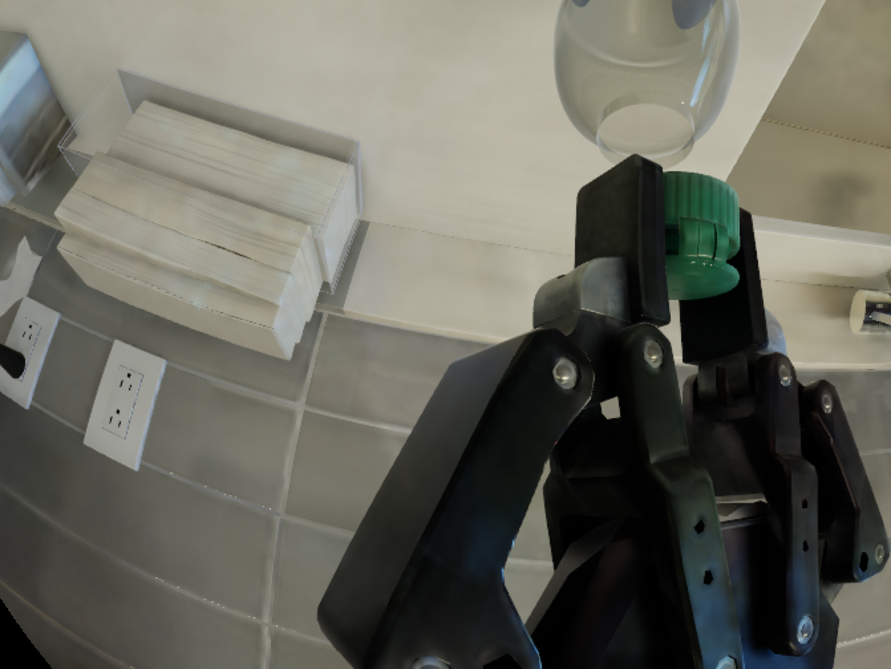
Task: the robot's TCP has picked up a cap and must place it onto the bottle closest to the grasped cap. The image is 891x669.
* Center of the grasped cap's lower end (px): (676, 201)
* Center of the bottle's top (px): (645, 127)
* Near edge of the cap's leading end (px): (676, 170)
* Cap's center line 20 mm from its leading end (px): (675, 280)
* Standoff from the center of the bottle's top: 1.41 cm
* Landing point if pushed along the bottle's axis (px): (674, 157)
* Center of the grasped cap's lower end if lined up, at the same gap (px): (645, 171)
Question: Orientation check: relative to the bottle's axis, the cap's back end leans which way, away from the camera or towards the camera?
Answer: Away
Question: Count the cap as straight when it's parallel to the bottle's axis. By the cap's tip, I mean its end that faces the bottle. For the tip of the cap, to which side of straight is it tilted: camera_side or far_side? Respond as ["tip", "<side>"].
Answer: ["tip", "camera_side"]
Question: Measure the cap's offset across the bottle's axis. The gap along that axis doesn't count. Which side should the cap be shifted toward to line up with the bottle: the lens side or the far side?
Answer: the lens side
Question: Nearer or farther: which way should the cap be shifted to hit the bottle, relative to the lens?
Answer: Nearer
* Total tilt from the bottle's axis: 11.7°
